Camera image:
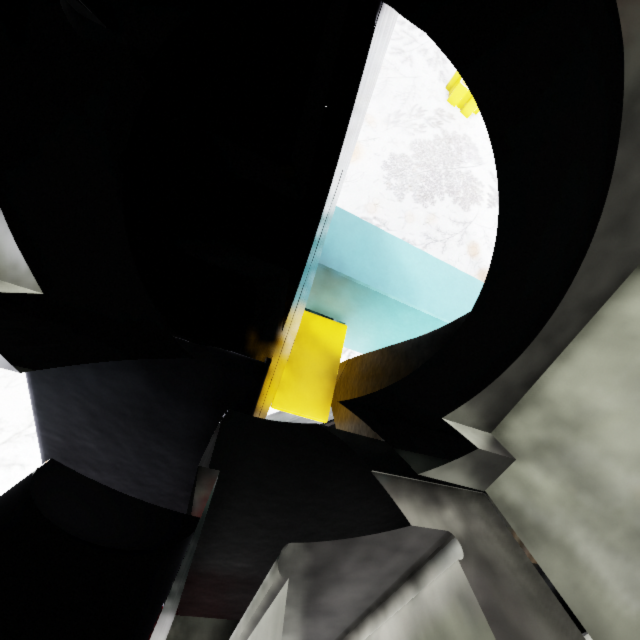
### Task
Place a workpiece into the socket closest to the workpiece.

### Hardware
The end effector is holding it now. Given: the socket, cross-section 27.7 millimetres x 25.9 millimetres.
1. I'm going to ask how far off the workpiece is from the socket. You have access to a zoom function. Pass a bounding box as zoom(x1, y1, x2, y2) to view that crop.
zoom(230, 270, 410, 450)
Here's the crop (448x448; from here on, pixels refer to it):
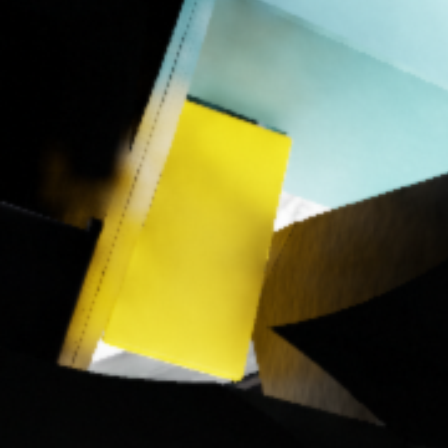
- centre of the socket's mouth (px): (217, 132)
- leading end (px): (225, 136)
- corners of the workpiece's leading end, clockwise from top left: (182, 97), (293, 136), (259, 168), (167, 137)
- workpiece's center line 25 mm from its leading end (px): (197, 235)
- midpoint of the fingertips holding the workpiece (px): (209, 203)
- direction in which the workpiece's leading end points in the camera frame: [0.25, -0.87, 0.43]
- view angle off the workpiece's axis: 65.8 degrees
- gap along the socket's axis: 2.6 mm
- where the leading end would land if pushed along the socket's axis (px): (227, 127)
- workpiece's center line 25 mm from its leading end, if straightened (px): (199, 235)
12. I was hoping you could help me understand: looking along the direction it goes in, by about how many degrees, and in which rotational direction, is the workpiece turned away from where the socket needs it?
4.5° counterclockwise
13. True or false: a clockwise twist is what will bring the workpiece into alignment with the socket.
True
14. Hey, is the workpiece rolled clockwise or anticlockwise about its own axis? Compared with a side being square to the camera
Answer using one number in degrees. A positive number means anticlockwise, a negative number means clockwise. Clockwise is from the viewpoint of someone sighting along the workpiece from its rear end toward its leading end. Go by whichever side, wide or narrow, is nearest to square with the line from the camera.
-8.4
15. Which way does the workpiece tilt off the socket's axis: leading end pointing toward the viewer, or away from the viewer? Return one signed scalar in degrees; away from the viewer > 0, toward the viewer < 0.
-1.6
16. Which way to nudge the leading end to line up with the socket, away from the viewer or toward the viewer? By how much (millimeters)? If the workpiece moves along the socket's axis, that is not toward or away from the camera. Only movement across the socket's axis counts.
4.1 mm away
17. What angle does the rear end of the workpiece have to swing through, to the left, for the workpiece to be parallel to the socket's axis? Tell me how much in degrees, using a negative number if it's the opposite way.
-0.8
